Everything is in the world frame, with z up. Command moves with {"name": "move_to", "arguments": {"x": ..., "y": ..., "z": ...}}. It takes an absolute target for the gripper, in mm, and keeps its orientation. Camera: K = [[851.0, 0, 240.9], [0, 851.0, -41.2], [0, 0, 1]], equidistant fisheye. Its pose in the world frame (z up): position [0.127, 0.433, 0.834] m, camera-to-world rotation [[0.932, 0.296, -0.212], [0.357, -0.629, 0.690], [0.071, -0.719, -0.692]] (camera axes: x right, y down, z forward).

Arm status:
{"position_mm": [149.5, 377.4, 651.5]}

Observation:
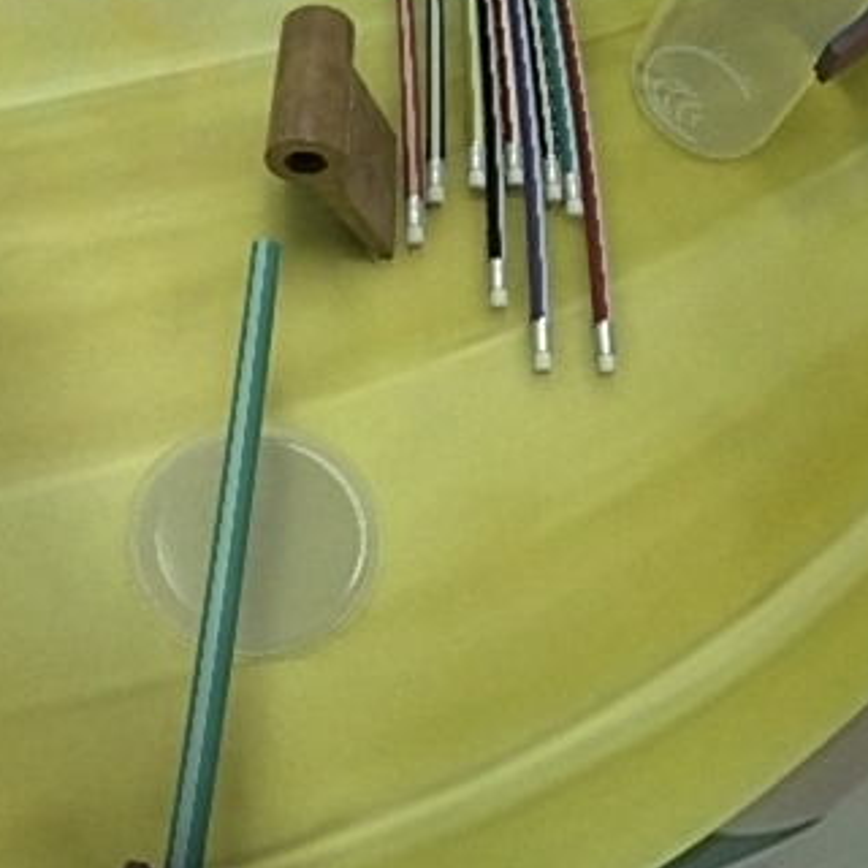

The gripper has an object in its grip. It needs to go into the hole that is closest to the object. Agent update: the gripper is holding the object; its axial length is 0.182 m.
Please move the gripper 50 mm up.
{"name": "move_to", "arguments": {"x": 149.5, "y": 377.4, "z": 701.5}}
